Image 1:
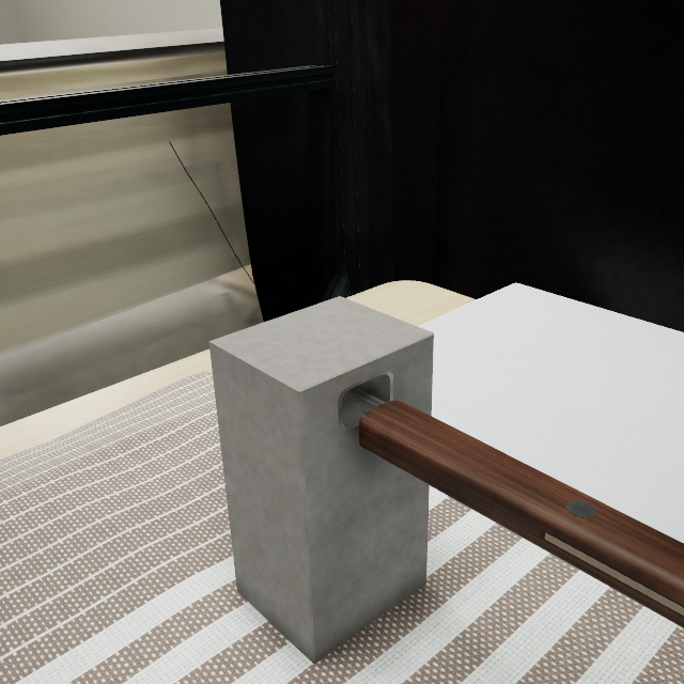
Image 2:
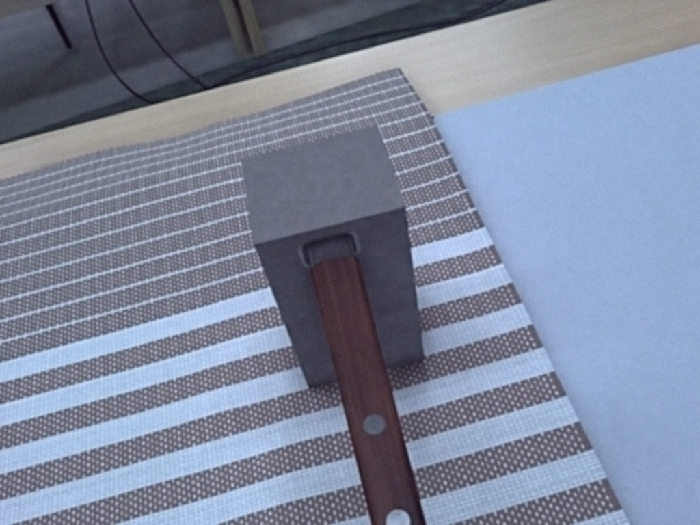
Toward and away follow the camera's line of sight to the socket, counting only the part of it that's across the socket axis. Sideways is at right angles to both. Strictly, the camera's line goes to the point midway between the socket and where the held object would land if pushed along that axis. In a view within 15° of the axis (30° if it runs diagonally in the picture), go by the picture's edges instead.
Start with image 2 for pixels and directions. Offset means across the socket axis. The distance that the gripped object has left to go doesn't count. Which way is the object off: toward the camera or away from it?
Away from the camera, 5.1 mm.
